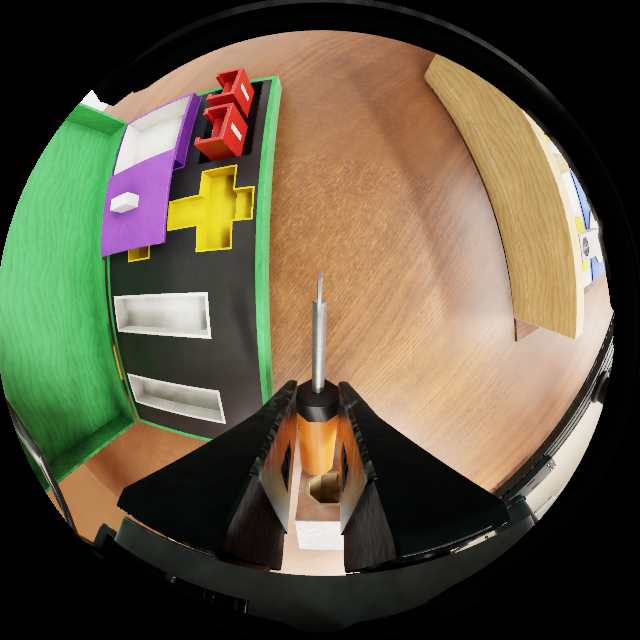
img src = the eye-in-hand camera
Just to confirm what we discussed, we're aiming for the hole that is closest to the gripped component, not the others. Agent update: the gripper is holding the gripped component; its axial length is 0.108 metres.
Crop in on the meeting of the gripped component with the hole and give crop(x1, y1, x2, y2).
crop(230, 340, 440, 550)
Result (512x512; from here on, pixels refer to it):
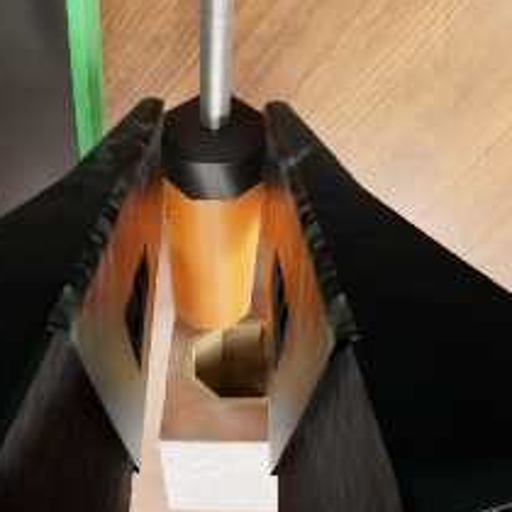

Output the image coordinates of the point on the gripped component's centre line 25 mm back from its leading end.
[212, 243]

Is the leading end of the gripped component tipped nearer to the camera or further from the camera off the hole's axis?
Further

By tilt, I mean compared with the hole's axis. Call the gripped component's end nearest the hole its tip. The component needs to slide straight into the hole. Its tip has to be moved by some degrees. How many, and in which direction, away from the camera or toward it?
10.7 degrees, toward the camera.

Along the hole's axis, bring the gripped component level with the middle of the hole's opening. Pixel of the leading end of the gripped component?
[211, 306]

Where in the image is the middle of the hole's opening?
[241, 359]

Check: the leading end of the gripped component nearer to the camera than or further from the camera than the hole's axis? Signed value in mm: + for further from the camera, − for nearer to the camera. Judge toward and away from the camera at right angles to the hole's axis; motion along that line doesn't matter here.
17

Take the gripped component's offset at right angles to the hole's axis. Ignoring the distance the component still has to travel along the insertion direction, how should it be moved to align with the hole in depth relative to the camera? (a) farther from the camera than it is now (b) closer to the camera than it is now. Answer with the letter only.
b

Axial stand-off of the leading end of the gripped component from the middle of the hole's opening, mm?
2 mm

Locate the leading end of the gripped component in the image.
[211, 300]

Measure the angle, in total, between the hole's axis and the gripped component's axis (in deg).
10.7
